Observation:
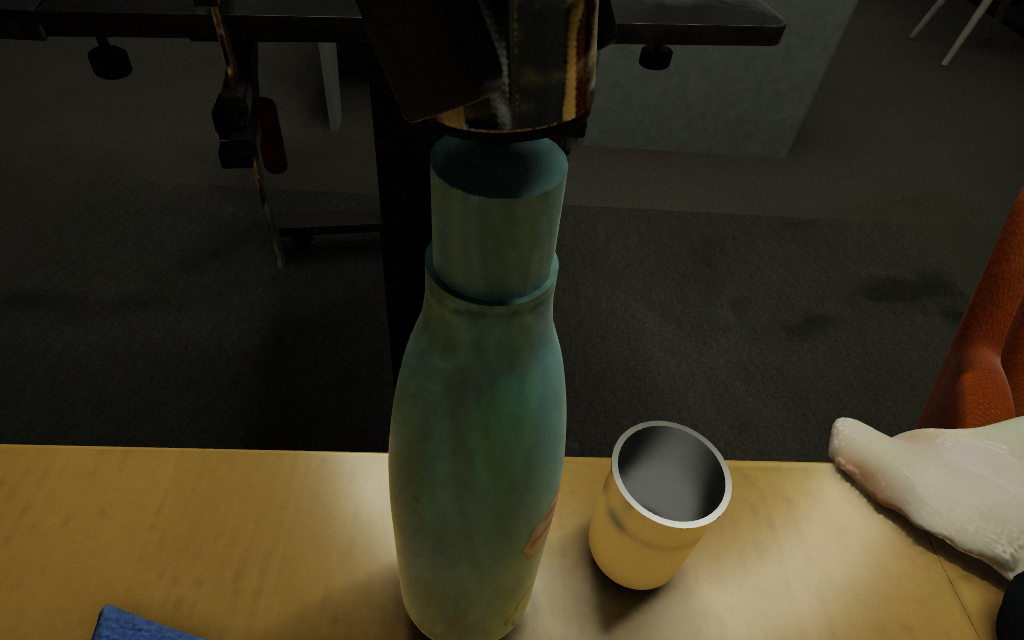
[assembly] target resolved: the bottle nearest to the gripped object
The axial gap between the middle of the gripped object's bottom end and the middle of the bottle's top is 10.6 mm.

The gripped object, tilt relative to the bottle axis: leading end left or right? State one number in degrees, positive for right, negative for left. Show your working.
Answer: Leading end at (509, 110)
20 mm back along its center line: (503, 12)
If it were straight, that would be at (517, 15)
The difference has a component of 14.6 px left
At about 5.02 px/mm, that's 14.6 / 5.02 = 2.9 mm
Its tail end leans asin(2.9 / 20) = 8° that way, so its leading end points right
So: 8
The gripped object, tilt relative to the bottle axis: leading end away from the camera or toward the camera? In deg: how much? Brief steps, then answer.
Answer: Leading end at (509, 110)
20 mm back along its center line: (503, 12)
If it were straight, that would be at (517, 15)
The difference has a component of 3.9 px away from the camera
At about 1.86 px/mm, that's 3.9 / 1.86 = 2.1 mm
Its tail end leans asin(2.1 / 20) = 6° that way, so its leading end points toward the camera
So: 6 degrees toward
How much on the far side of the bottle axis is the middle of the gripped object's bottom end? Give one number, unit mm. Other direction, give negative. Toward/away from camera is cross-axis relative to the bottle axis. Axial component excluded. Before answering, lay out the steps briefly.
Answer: Leading end at (509, 110), bottle at (499, 157)
Gap along the axis ≈ 10.6 mm
Pushed straight on, it lands at (505, 152)
Its miss has a component of 5.5 px away from the camera
Scale that way ≈ 2.29 px/mm
Offset = 5.5 / 2.29 = 2.4 mm
So: 2.4
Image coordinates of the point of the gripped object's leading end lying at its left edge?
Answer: (428, 114)
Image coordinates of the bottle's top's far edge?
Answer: (502, 123)
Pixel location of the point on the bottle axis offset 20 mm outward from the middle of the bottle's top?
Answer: (505, 72)
